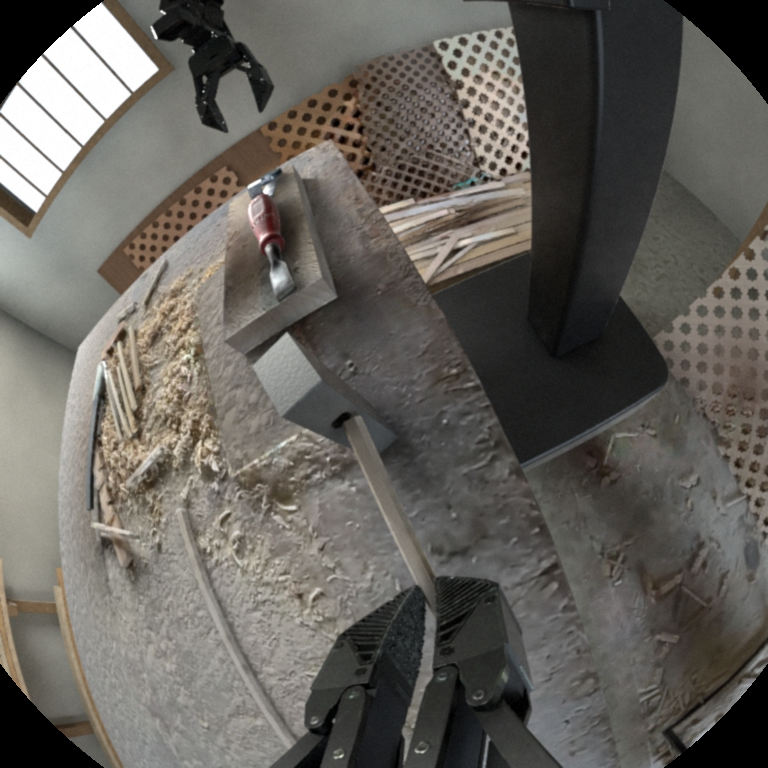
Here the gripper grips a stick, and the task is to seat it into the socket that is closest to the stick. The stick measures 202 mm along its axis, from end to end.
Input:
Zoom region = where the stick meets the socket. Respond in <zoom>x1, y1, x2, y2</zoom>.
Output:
<zoom>300, 390, 400, 490</zoom>
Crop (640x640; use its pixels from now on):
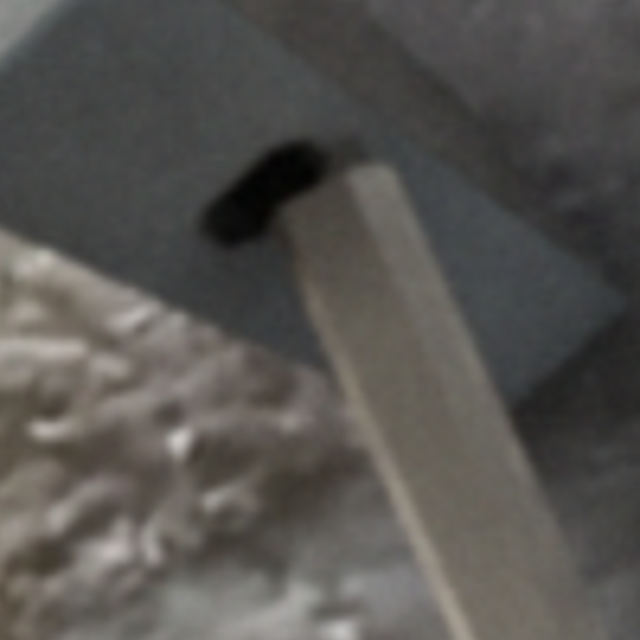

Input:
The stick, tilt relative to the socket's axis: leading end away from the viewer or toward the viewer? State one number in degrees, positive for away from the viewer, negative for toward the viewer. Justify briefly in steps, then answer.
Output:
If it were straight, the stick would be seen about 62° from end-on
It's seen about 75° from end-on
Its back end leans 75 - 62 = 13° away from the viewer, so its leading end points toward the viewer
Answer: -13

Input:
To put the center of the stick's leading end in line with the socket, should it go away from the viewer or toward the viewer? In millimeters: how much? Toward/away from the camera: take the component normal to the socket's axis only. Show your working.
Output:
Leading end at [331, 195], socket at [265, 194]
Gap along the axis ≈ 2.7 mm
Pushed straight in, it lands at [314, 172]
Its miss has a component of 11.9 px away from the viewer
Scale that way ≈ 5.77 px/mm
Offset = 11.9 / 5.77 = 2.1 mm
Answer: 2.1 mm toward

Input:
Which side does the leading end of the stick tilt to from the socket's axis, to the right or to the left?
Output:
right

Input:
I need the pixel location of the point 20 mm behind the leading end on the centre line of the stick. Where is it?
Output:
[428, 413]

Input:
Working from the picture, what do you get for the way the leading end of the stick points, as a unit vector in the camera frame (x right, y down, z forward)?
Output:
[-0.42, -0.85, 0.31]
